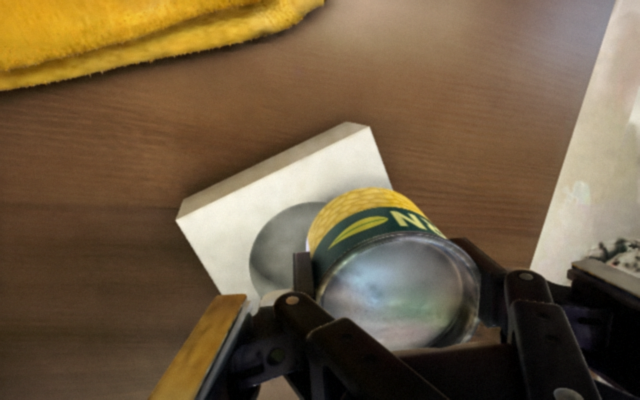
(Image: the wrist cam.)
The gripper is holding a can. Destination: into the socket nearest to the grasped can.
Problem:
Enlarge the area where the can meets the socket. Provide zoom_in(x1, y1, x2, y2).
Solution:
zoom_in(220, 60, 560, 400)
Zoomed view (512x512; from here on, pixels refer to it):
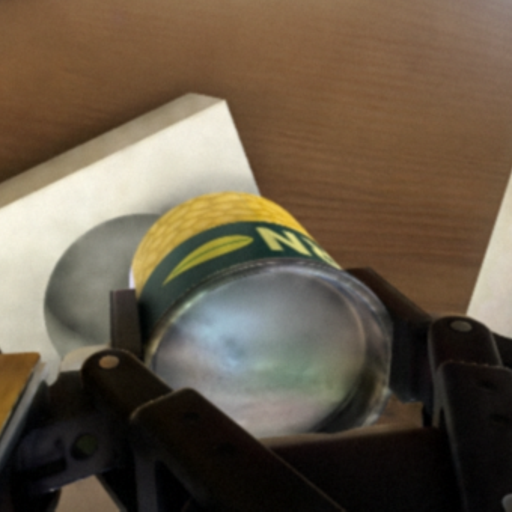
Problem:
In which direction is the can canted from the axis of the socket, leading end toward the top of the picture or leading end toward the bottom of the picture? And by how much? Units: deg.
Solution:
4° up
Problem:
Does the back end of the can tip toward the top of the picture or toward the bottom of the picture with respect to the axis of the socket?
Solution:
down
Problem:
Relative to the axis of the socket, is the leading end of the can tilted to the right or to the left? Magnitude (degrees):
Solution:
9° right
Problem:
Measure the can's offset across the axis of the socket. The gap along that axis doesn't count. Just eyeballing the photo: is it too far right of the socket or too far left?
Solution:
It's too far right.
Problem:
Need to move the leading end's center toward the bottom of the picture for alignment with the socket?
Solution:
yes
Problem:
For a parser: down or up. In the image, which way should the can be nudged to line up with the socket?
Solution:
down
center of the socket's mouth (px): [138, 303]
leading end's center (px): [221, 279]
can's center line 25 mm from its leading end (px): [239, 317]
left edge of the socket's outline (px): [43, 313]
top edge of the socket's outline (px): [137, 213]
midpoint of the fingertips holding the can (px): [236, 300]
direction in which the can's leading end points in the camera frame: [-0.09, -0.34, 0.94]
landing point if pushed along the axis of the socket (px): [215, 272]
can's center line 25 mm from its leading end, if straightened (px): [252, 310]
